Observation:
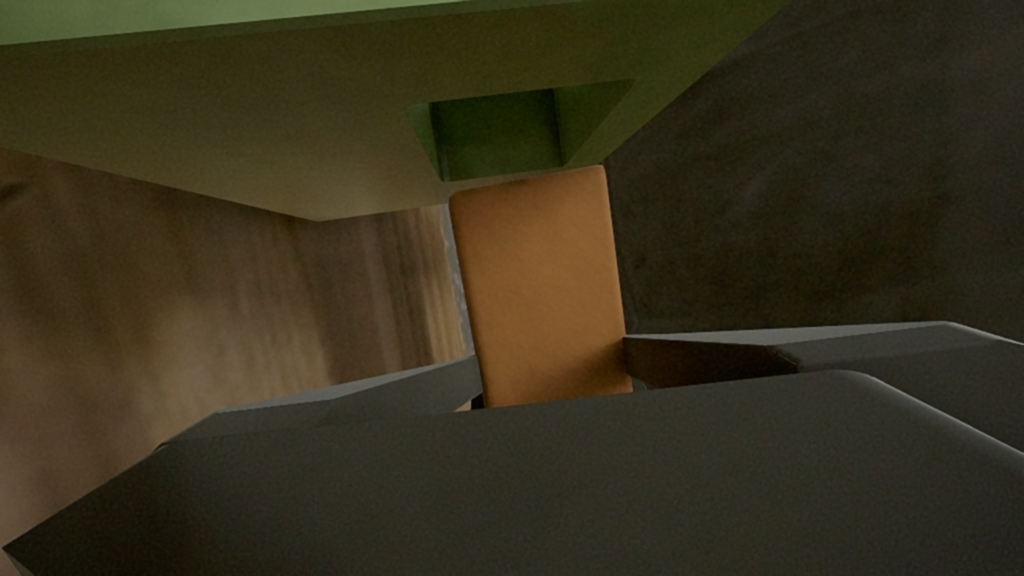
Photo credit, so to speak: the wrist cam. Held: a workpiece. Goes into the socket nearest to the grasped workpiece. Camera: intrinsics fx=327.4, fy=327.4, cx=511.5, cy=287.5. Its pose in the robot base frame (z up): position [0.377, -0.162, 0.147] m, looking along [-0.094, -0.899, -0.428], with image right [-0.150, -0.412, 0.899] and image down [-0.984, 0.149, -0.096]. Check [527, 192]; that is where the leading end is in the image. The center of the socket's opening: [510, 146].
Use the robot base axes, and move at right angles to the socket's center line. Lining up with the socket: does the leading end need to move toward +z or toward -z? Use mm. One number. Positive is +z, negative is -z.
2.8
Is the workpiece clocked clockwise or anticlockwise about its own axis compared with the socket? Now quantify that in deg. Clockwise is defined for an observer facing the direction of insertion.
10° anticlockwise
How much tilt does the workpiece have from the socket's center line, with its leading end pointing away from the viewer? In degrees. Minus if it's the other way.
-1
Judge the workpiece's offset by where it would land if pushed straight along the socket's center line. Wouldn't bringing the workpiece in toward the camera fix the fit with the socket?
Yes
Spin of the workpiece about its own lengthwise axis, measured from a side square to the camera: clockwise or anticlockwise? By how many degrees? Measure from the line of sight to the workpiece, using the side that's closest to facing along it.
1° anticlockwise
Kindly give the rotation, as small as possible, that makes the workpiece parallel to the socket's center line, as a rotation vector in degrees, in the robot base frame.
[0, 0, -1]
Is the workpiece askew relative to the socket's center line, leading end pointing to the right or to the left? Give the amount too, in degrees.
1° left
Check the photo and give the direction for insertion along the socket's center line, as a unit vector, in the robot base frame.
[1.00, 0.00, 0.00]
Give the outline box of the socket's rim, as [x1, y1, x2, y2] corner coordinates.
[400, 77, 639, 182]
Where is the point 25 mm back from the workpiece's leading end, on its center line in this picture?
[539, 268]
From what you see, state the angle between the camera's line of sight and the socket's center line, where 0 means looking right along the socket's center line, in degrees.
72
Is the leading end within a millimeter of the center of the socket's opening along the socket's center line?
no
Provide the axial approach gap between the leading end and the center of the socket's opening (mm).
10.4
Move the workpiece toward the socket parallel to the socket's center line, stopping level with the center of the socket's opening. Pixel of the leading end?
[522, 160]
